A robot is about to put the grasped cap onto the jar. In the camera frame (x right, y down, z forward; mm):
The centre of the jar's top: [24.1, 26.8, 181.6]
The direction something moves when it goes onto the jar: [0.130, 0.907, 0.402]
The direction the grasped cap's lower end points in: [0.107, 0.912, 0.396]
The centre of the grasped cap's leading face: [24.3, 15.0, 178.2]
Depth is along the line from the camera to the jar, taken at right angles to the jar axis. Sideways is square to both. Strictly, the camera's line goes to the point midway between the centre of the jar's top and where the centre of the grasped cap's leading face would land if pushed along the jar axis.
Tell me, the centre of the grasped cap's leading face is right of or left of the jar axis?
Right
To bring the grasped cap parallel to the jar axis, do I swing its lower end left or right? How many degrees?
Right, 1.3°
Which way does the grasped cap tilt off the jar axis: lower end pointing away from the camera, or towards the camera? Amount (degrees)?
Towards, 0.5°
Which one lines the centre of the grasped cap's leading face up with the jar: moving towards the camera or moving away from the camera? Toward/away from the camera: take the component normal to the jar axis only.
Towards
